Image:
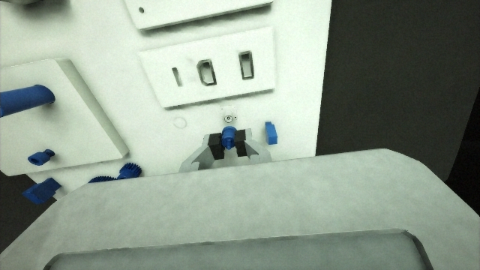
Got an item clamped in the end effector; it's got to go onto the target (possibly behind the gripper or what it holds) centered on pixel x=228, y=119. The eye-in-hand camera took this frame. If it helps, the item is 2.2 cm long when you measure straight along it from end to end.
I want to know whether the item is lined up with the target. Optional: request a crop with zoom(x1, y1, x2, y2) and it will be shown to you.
zoom(170, 80, 270, 180)
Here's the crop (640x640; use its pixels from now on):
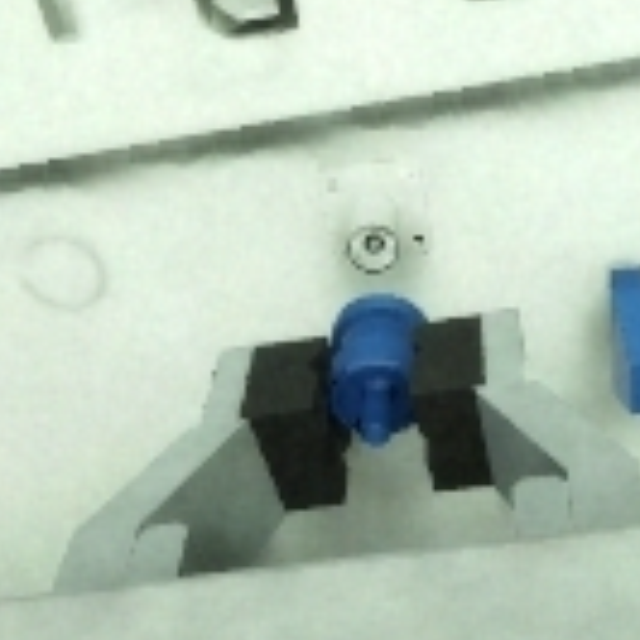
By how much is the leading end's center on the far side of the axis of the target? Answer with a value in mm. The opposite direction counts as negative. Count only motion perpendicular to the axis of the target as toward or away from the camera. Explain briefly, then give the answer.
Leading end at [382, 332], target at [373, 249]
Gap along the axis ≈ 15.8 mm
Pushed straight on, it lands at [384, 285]
Its miss has a component of 35.1 px to the far side
Scale that way ≈ 5.69 px/mm
Offset = 35.1 / 5.69 = 6.2 mm
=> +6.2
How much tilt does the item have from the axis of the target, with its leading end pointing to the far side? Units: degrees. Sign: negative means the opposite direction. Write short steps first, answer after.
If it were straight, the item would be seen about 29° from end-on
It's seen about 37° from end-on
Its tail end leans 37 - 29 = 8° to the far side, so its leading end points to the near side
=> -8
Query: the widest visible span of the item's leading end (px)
100
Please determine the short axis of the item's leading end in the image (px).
79
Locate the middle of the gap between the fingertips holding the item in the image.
[381, 358]
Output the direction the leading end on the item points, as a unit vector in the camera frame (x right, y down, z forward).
[-0.01, -0.62, 0.78]
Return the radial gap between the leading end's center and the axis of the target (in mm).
6.5
